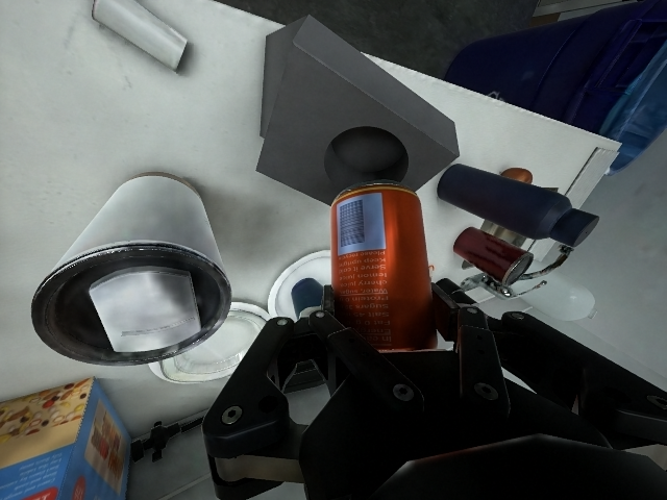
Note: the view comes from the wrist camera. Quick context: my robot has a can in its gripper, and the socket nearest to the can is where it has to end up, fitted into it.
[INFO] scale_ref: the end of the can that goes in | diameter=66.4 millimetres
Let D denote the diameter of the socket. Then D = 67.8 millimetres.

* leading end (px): (373, 197)
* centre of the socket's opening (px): (364, 166)
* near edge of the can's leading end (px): (378, 177)
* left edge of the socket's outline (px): (323, 163)
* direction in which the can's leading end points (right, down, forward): [-0.01, -0.97, 0.25]
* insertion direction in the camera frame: [0.16, -0.85, 0.50]
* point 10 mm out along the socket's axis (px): (363, 175)
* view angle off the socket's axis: 39°
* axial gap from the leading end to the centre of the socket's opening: 28.5 mm
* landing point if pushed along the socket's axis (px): (375, 171)
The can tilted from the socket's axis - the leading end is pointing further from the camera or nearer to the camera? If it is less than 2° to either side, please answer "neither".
nearer
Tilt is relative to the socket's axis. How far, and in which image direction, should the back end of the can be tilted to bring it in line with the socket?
9° to the left
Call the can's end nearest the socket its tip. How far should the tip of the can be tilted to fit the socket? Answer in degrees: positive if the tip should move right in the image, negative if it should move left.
+9°
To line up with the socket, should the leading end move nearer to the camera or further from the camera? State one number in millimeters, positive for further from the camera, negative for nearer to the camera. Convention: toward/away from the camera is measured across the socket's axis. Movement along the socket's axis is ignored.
-4.2
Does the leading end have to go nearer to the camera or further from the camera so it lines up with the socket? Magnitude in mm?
4.2 mm nearer
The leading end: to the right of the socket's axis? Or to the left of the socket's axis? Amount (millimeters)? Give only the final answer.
9.5 mm right
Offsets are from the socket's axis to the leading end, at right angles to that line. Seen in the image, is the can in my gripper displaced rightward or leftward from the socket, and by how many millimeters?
Rightward, 9.5 mm
